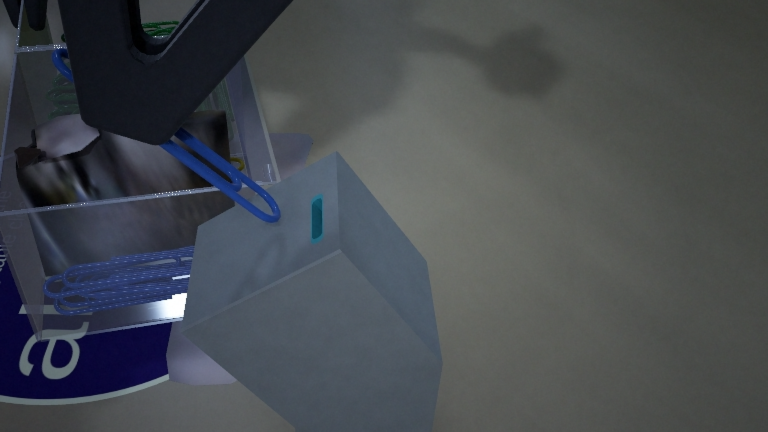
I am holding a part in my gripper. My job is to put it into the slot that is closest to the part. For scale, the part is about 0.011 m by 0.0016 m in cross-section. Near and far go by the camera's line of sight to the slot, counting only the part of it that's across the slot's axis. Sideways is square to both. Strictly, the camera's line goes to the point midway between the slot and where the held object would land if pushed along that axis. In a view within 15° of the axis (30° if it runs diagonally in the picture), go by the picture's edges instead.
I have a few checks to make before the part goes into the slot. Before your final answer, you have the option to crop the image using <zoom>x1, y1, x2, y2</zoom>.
<zoom>160, 70, 410, 320</zoom>
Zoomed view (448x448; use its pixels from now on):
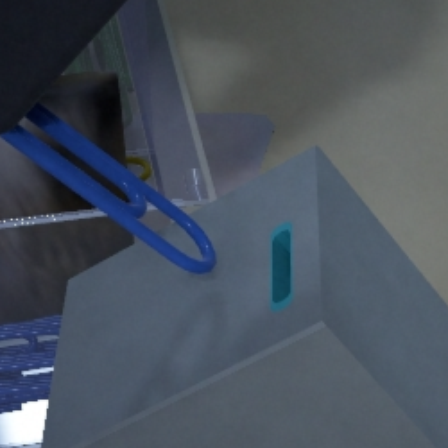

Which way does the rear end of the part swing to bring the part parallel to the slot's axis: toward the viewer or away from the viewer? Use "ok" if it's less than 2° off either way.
Toward

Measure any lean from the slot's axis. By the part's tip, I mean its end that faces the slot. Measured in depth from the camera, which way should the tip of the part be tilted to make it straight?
Away from the camera

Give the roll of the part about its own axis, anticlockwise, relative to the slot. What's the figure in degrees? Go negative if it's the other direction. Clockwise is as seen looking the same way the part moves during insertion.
9

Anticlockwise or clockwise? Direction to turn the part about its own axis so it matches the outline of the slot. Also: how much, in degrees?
9° clockwise

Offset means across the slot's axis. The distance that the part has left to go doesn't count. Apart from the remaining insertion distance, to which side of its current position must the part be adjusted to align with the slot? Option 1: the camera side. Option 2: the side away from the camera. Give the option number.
1

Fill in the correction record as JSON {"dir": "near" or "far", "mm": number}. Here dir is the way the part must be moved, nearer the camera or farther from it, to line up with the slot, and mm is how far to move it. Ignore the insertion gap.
{"dir": "near", "mm": 5}
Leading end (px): [214, 263]
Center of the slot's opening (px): [281, 265]
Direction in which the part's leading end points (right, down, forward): [0.72, 0.57, 0.40]
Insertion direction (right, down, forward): [0.52, 0.63, 0.58]
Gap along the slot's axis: 3 mm
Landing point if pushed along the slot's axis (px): [231, 281]
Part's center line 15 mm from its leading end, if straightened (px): [129, 172]
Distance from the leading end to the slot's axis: 7 mm
